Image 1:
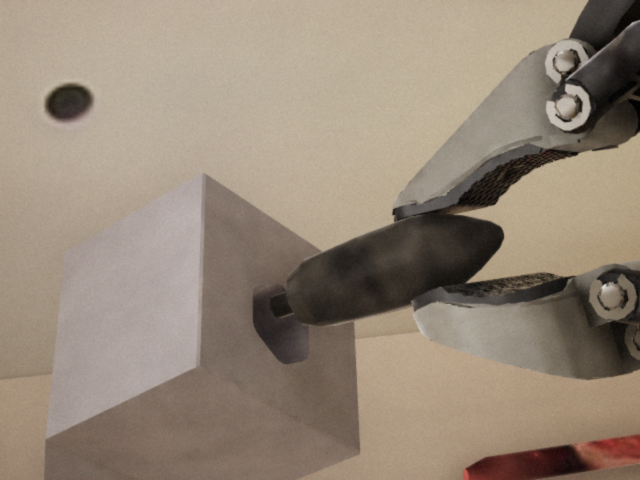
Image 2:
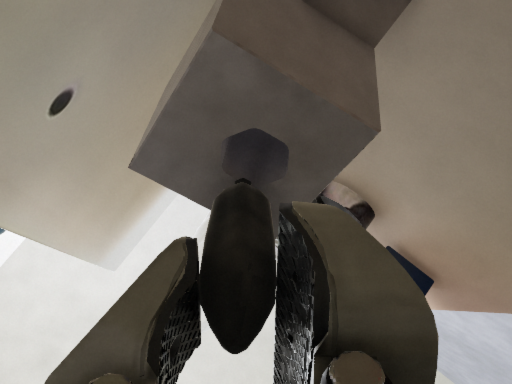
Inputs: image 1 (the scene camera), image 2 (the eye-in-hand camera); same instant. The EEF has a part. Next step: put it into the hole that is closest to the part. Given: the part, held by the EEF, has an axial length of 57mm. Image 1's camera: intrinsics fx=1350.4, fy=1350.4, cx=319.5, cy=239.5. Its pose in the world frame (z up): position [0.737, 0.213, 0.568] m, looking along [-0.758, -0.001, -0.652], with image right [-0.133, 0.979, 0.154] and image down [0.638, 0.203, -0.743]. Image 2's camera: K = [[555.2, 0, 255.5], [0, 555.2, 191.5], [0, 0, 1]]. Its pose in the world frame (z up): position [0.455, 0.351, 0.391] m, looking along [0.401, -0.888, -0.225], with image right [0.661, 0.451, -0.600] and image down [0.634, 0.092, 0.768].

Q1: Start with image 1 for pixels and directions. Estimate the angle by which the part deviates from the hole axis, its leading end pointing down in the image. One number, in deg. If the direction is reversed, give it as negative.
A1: -7

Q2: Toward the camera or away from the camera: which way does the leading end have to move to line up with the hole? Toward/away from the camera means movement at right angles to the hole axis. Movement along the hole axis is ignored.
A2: away

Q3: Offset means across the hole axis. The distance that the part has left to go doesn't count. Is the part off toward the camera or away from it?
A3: toward

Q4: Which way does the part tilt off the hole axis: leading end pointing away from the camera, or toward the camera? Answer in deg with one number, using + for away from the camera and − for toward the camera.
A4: -3

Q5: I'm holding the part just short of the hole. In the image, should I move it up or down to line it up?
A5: down
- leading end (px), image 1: (276, 307)
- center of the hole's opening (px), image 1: (281, 323)
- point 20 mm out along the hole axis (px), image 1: (348, 291)
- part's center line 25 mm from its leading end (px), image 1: (369, 276)
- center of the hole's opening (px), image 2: (254, 158)
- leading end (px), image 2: (243, 185)
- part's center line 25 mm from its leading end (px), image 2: (240, 244)
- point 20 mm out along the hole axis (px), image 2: (245, 205)
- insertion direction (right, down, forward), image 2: [0.12, -0.66, 0.75]
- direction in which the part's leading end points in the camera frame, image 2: [0.01, -0.61, 0.79]
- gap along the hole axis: 4.8 mm
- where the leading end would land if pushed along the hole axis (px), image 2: (245, 175)
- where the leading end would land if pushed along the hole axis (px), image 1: (261, 314)

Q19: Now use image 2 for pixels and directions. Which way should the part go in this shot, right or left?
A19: It should go right.

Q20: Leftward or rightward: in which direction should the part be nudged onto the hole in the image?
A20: Rightward
